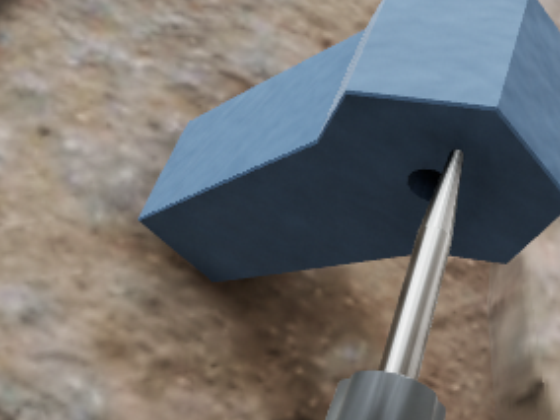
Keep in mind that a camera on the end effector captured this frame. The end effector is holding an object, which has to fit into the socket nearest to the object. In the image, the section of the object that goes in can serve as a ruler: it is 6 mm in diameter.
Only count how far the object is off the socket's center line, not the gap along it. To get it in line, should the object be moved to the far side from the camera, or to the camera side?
To the far side from the camera, 13.9 mm.
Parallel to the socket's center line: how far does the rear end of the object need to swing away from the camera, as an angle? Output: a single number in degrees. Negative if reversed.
+6.4
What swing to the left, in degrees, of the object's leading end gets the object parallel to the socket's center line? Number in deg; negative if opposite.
-1.3
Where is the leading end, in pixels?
(457, 153)
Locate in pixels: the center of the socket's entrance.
(432, 186)
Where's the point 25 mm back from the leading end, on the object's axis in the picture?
(429, 257)
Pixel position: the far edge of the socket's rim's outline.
(428, 201)
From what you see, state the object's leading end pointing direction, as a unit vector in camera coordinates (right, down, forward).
[0.16, -0.71, 0.68]
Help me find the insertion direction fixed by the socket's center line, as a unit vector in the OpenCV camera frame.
[0.20, -0.78, 0.60]
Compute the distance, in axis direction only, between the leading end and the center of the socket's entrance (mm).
1.4
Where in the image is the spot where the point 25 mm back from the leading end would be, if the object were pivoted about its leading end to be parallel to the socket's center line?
(423, 265)
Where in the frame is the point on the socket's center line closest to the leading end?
(430, 191)
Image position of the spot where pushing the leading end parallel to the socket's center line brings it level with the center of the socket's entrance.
(459, 147)
